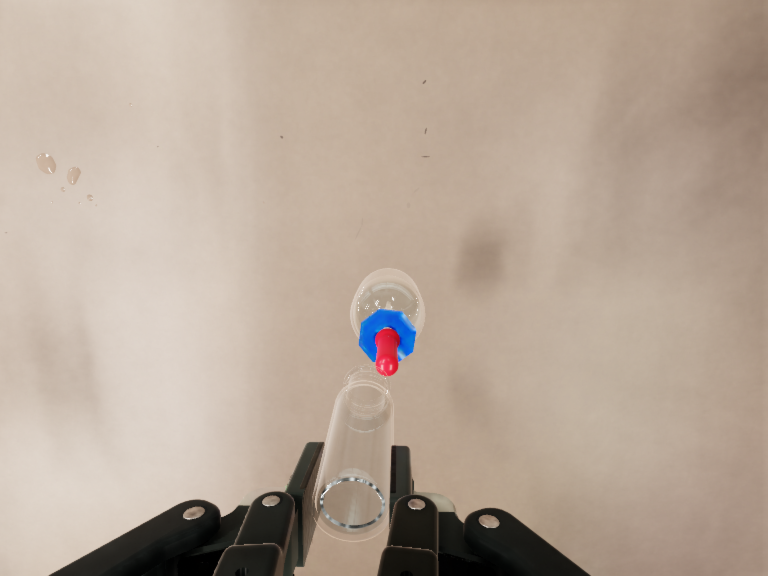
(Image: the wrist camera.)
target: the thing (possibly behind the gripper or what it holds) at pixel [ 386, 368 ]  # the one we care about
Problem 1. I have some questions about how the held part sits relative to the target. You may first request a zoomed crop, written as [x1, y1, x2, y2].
[320, 310, 420, 410]
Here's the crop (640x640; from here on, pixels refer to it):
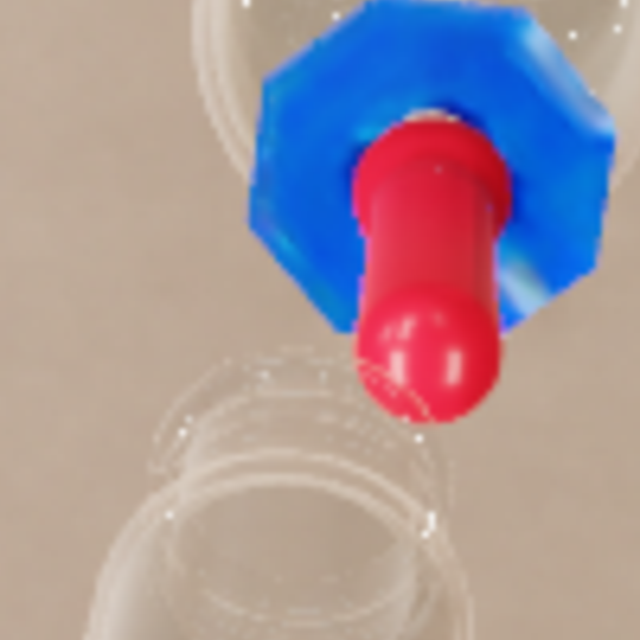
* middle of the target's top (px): (428, 376)
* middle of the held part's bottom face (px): (301, 475)
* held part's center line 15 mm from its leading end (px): (287, 590)
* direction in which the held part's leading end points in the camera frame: [0.03, -0.32, 0.95]
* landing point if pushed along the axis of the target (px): (313, 385)
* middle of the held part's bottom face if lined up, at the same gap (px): (425, 465)
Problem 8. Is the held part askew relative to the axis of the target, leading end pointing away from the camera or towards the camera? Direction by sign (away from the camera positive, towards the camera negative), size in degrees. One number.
-6
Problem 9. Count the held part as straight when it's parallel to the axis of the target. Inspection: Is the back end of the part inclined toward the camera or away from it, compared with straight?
The back end is inclined 6° away from the camera.
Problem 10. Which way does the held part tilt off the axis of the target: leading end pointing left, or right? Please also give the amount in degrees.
0 deg
